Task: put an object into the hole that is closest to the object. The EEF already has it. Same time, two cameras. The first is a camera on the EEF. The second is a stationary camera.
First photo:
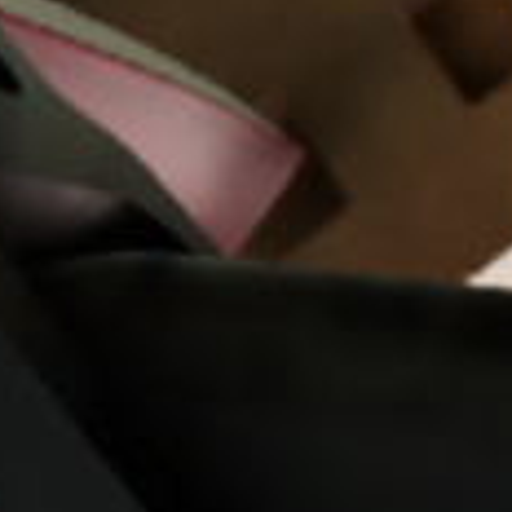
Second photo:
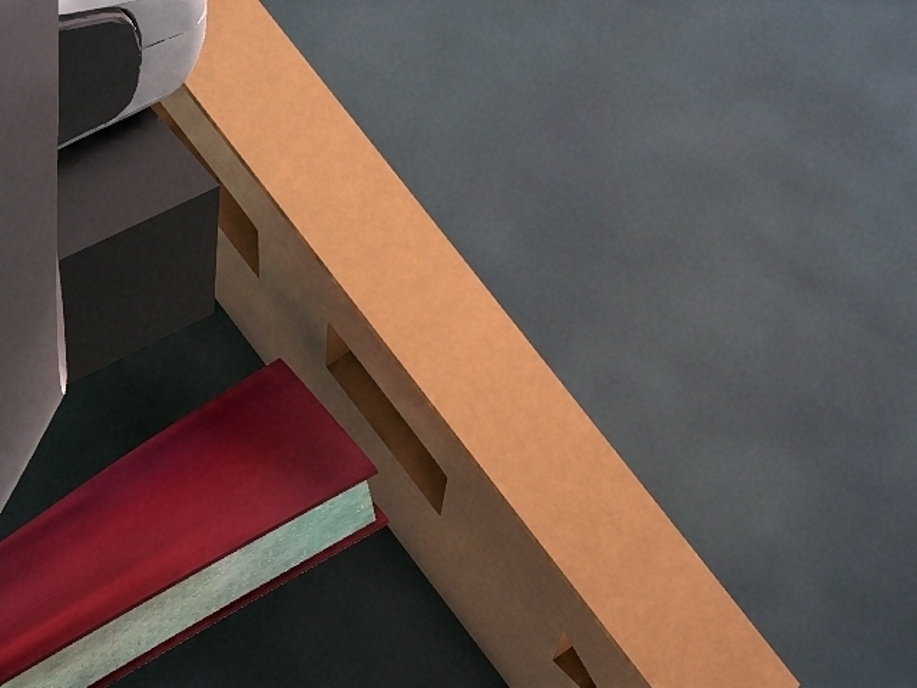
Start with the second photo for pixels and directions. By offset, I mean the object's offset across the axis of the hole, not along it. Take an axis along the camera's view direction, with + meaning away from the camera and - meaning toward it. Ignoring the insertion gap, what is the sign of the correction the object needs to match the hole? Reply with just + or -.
+

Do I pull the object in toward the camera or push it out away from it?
Push it out away from the camera, 2 mm.

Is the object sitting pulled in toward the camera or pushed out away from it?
Pulled in toward the camera, 2 mm.

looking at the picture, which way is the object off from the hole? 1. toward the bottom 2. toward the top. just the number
2
